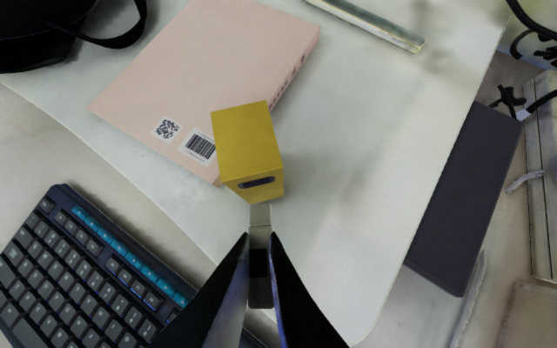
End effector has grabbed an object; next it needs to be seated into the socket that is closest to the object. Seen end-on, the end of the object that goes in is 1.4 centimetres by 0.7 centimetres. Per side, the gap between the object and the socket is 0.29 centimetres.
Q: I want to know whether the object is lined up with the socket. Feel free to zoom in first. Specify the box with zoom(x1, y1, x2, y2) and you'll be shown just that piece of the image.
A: zoom(180, 140, 340, 300)
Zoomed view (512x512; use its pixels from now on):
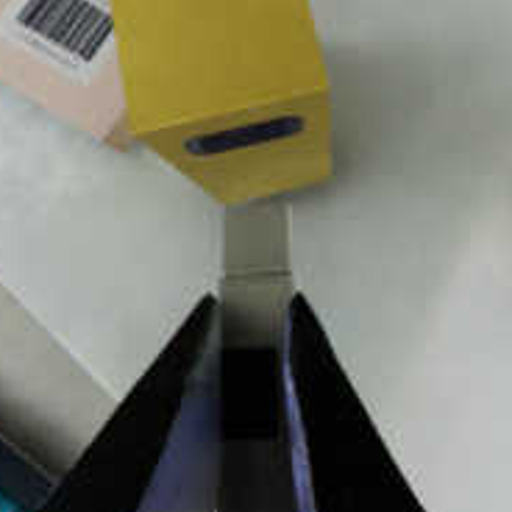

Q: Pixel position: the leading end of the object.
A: (257, 206)

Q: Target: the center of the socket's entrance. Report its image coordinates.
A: (246, 136)

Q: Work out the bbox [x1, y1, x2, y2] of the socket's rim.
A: [185, 114, 300, 156]

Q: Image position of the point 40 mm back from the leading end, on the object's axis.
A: (261, 450)

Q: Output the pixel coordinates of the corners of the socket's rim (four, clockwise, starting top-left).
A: (185, 141), (296, 114), (300, 133), (200, 156)

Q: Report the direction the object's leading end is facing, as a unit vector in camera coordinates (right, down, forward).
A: [-0.04, -0.94, 0.33]

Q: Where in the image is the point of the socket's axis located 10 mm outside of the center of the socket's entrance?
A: (257, 189)

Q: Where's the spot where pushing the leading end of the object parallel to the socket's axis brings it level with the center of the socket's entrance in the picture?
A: (244, 144)

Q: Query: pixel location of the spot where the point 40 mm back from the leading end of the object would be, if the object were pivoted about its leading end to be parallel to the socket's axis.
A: (306, 441)

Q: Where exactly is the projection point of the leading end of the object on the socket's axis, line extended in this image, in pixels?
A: (259, 201)

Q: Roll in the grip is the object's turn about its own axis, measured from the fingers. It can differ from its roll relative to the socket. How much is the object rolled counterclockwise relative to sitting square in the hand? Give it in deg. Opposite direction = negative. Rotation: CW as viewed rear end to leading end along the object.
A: 8.4

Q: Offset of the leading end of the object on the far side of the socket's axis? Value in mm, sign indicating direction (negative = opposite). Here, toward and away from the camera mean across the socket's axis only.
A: 5.1

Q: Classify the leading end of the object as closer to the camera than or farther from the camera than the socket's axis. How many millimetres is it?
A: Farther, 5.1 mm

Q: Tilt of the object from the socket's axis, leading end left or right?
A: Right

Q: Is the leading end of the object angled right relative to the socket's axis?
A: Yes

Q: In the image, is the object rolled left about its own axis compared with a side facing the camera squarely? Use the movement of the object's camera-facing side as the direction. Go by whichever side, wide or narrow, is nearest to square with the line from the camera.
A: Yes

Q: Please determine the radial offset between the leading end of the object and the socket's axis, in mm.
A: 5.1 mm
